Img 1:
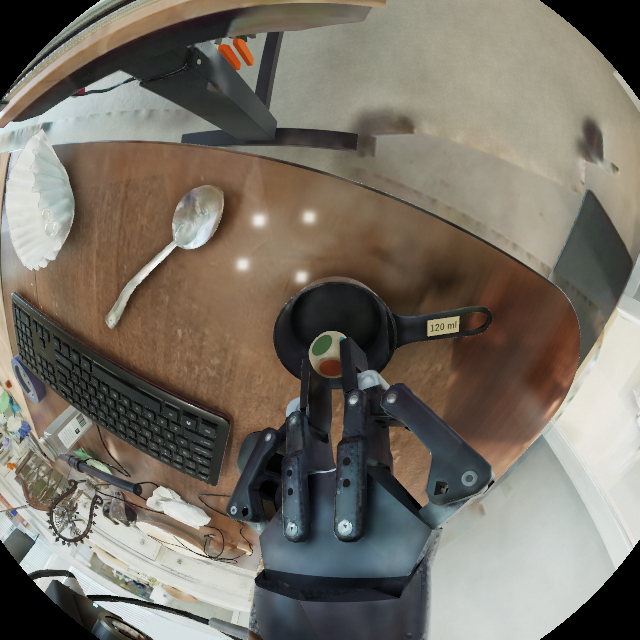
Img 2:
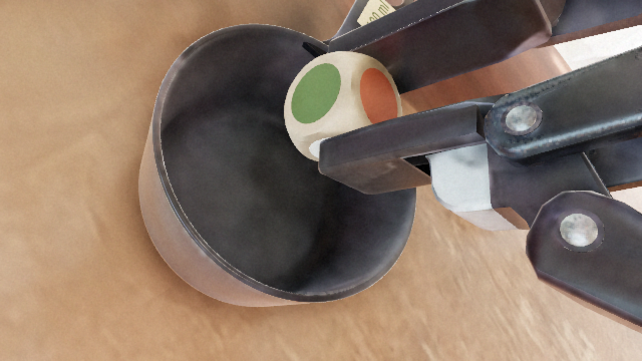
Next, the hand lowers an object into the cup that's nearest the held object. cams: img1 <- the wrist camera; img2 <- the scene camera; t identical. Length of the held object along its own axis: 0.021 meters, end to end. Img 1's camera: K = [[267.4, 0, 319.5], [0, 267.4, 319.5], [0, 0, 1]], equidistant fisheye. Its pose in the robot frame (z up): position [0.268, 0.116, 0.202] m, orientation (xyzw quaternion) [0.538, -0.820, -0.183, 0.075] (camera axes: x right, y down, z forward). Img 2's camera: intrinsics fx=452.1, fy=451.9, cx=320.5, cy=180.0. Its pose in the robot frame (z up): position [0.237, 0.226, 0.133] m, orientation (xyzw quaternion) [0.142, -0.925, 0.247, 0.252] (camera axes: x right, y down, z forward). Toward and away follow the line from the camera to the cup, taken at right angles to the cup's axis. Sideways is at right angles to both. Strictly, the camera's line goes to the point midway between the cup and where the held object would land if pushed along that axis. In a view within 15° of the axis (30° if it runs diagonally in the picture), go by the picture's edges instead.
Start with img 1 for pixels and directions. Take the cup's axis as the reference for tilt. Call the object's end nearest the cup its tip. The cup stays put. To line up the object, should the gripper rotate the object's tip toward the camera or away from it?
Rotate the tip 18° away from the camera.
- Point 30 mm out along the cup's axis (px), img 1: [333, 364]
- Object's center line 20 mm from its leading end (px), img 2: [375, 101]
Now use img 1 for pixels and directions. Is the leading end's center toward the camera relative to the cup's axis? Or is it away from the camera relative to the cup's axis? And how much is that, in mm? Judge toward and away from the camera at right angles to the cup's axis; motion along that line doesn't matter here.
Toward, 4 mm
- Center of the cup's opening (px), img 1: [334, 340]
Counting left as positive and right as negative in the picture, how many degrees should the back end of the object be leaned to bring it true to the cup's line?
2°
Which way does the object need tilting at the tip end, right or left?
Right
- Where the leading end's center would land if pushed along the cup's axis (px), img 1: [332, 335]
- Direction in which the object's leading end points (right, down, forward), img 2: [-0.74, 0.16, 0.65]
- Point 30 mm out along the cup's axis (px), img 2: [371, 90]
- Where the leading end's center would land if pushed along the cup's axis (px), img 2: [292, 140]
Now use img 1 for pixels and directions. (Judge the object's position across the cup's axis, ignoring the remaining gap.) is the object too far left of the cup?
yes
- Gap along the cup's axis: 10 mm
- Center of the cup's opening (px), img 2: [305, 148]
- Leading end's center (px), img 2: [311, 122]
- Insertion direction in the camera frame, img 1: [0.07, -0.38, 0.92]
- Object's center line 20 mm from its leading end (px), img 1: [331, 366]
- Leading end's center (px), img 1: [332, 342]
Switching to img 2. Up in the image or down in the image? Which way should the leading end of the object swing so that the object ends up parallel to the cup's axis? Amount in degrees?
Down, 18°
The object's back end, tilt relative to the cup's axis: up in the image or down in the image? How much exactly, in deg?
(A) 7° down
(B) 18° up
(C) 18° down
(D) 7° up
C
